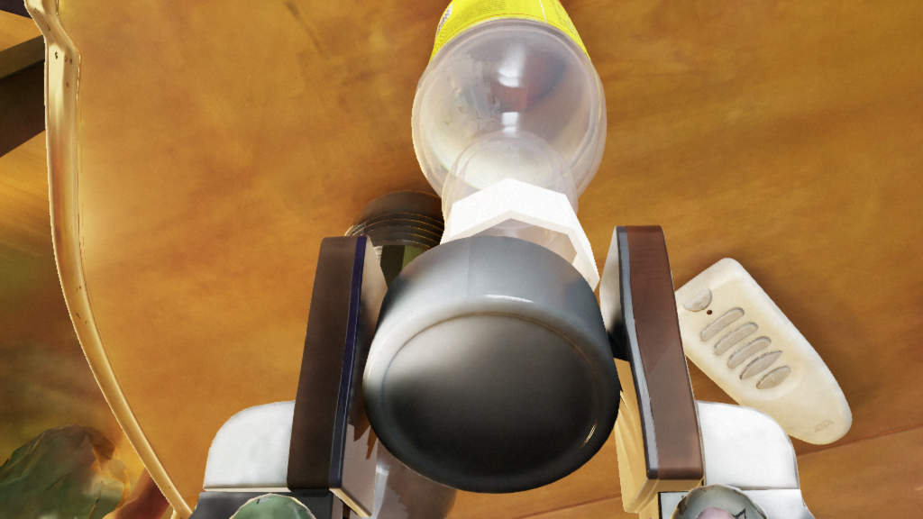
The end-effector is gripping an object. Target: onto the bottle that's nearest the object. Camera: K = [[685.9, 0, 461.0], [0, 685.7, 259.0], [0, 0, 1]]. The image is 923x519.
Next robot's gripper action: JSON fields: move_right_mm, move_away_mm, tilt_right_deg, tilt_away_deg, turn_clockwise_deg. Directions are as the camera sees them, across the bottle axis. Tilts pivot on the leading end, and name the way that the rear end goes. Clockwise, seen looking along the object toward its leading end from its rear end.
{"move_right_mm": 4.5, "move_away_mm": 2.1, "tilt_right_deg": 0, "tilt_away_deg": 0, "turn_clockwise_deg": 0}
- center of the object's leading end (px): (489, 330)
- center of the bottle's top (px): (514, 284)
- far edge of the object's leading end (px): (494, 414)
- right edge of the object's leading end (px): (602, 326)
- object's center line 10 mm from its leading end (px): (490, 371)
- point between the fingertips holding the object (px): (489, 257)
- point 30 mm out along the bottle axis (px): (522, 397)
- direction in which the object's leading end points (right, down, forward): [0.03, -0.50, 0.87]
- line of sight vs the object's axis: 36.0°
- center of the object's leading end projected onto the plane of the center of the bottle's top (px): (489, 275)
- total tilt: 0.1°
